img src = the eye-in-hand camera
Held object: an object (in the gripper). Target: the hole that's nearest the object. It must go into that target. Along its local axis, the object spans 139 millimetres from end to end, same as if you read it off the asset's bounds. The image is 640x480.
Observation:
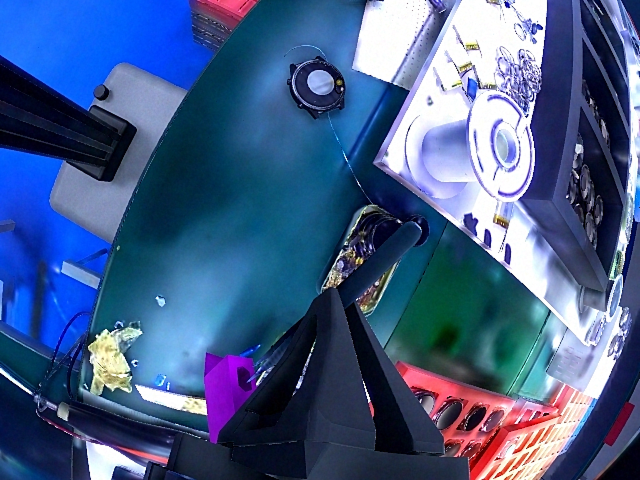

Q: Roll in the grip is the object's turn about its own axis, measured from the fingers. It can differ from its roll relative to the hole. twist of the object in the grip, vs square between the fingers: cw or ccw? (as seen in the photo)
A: cw
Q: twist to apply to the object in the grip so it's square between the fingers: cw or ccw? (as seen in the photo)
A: ccw
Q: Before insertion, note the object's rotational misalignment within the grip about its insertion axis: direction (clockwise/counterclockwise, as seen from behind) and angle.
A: Clockwise, 10°
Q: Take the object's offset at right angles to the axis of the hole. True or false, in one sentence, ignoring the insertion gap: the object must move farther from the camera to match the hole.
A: False, it must not move farther from the camera.
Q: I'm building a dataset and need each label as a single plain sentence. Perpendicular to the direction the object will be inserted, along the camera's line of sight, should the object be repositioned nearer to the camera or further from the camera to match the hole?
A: It should be repositioned nearer to the camera.
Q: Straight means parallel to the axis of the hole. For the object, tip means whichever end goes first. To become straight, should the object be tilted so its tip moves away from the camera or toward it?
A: It should be tilted so its tip moves toward the camera.
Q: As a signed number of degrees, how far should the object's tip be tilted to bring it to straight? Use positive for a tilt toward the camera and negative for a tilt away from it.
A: +2°
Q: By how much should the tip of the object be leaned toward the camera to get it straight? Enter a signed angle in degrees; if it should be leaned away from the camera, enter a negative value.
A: 2°
